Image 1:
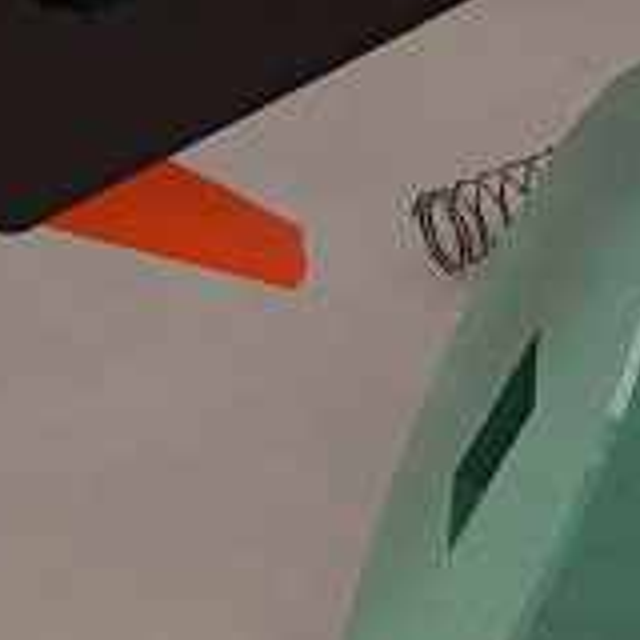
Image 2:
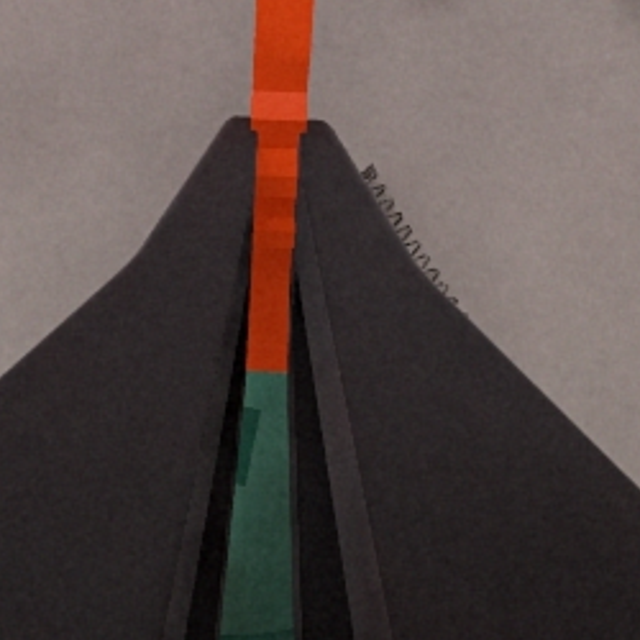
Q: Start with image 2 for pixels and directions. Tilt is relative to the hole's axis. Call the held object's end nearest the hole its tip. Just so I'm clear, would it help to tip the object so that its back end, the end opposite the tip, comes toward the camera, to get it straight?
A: No
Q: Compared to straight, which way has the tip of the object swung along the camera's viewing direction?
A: Away from the camera
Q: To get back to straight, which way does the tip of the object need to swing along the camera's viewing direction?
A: Toward the camera
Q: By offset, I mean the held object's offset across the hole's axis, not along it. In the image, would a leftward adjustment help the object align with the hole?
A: Yes
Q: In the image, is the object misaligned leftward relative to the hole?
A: No
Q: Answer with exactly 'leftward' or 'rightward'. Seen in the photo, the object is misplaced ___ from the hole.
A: rightward
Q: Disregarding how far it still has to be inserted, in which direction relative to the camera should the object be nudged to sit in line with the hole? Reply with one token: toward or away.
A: away
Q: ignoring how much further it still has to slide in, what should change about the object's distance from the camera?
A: make it farther
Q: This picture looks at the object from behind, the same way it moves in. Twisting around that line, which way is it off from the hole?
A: Counterclockwise.
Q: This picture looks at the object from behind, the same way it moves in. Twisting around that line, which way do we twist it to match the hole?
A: Clockwise.
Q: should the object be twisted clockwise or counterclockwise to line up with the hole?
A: clockwise
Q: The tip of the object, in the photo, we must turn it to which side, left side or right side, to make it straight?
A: left
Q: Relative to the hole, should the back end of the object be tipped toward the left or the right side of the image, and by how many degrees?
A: Toward the right side, 5 degrees
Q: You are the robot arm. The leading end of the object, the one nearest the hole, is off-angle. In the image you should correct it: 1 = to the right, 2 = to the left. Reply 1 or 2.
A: 2
